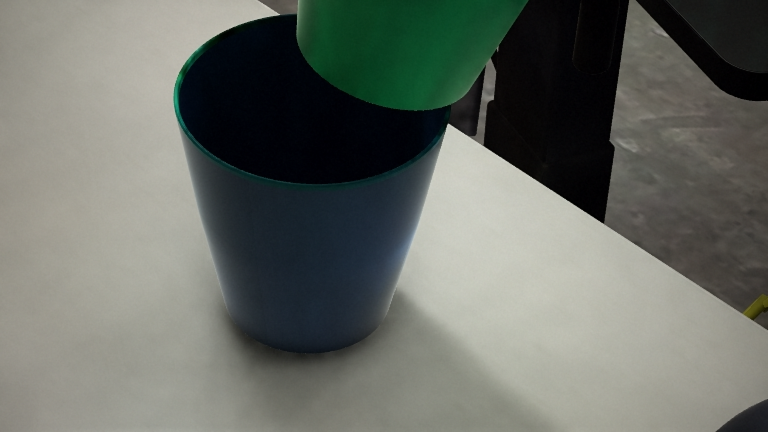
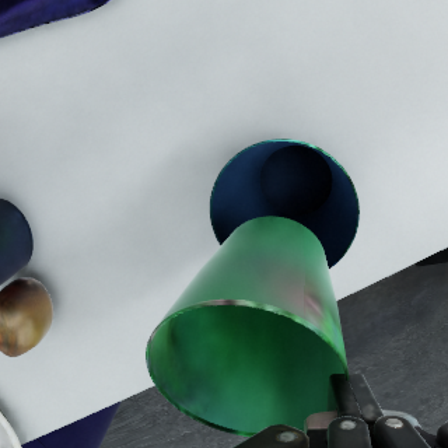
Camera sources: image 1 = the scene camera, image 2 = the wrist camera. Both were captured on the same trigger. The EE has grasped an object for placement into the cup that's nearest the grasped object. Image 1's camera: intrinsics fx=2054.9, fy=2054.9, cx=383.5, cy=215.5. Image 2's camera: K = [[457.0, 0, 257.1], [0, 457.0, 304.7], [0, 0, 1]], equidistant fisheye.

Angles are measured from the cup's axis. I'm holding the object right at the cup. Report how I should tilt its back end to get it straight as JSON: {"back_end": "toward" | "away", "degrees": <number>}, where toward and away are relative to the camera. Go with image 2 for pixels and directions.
{"back_end": "toward", "degrees": 12}

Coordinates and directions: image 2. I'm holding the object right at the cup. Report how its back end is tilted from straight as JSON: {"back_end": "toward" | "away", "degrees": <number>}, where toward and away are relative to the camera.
{"back_end": "away", "degrees": 12}

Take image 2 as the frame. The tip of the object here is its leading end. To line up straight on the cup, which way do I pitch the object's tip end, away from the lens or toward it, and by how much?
Away from the lens, 12°

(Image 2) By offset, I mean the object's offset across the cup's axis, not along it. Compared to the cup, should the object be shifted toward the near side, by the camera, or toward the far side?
Toward the near side, 20.1 mm.
